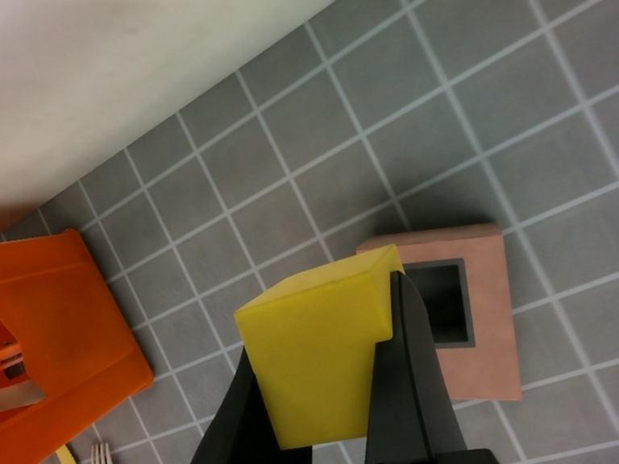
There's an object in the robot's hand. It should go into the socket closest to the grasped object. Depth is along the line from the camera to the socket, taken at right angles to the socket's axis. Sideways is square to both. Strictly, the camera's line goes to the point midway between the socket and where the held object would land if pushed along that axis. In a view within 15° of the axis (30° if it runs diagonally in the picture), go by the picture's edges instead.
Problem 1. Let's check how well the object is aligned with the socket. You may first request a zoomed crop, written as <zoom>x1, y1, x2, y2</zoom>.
<zoom>270, 110, 570, 410</zoom>
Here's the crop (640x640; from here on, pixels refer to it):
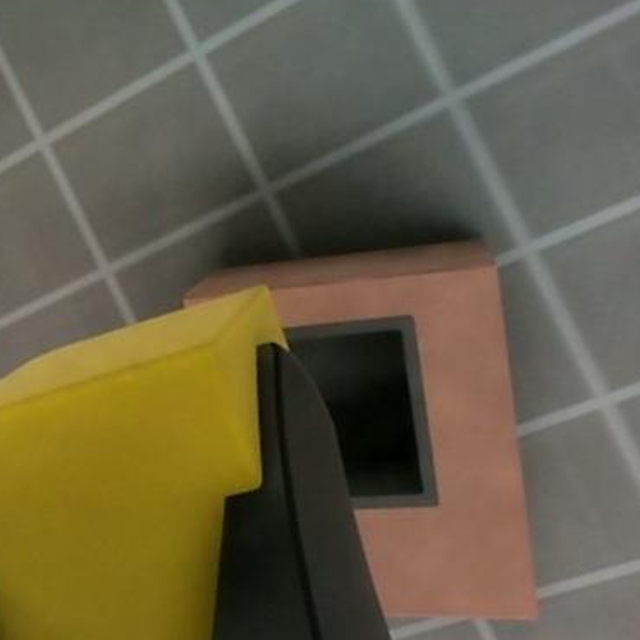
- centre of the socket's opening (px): (324, 418)
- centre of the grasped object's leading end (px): (188, 438)
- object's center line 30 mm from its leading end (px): (119, 530)
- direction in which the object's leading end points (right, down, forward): [0.35, -0.15, 0.93]
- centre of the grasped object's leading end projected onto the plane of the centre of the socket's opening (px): (270, 322)
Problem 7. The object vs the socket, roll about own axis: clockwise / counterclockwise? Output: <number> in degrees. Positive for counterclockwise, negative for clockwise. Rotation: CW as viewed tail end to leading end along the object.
11
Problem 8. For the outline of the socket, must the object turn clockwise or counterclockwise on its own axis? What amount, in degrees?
clockwise, 11°
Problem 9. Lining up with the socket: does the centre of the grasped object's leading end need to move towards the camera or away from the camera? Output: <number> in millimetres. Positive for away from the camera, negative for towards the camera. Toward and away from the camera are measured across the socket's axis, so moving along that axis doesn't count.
14.2
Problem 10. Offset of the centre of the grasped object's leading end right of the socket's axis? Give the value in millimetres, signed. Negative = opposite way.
-18.5
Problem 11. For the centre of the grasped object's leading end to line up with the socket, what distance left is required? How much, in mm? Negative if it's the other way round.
-18.5
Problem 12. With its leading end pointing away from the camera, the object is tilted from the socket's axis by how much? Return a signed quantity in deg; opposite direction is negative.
0
